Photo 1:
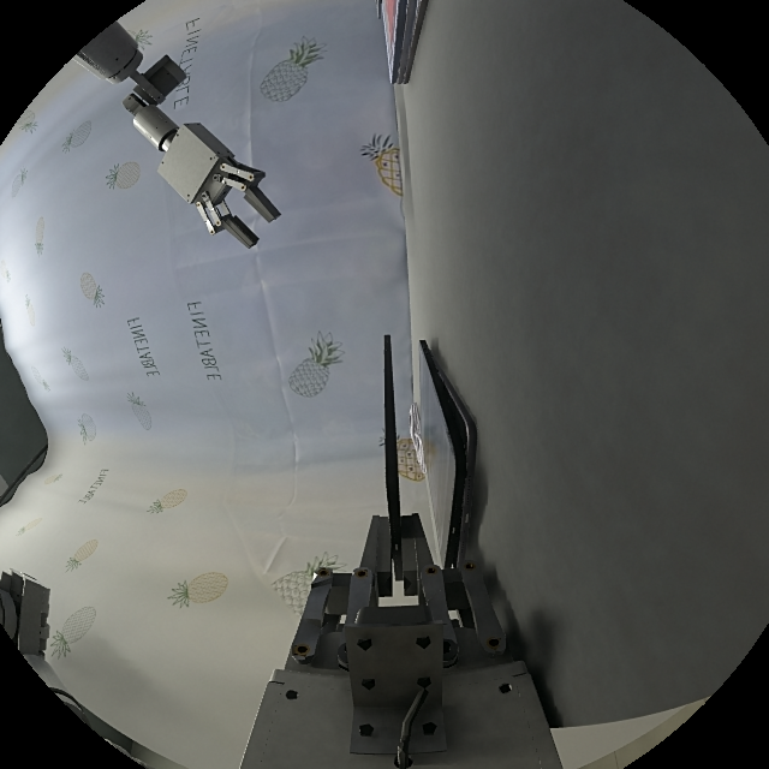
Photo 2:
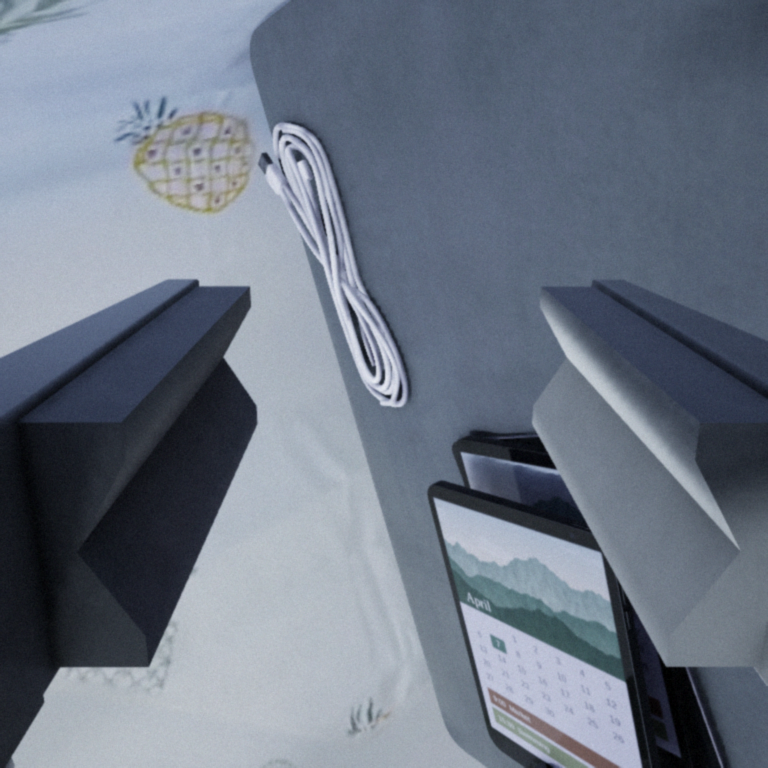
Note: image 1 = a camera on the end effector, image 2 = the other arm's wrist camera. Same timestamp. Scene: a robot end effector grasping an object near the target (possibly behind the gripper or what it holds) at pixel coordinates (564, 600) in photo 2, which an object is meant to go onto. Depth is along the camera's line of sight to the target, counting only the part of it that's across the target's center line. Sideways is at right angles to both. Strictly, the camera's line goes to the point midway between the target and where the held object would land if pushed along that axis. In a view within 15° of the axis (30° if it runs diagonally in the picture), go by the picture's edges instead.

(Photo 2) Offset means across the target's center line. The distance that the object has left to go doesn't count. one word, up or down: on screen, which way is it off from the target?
down
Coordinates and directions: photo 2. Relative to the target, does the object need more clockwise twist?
No.
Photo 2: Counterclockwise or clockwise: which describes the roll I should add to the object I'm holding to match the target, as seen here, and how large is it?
Counterclockwise, 3°.
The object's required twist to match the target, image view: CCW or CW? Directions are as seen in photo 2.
CCW
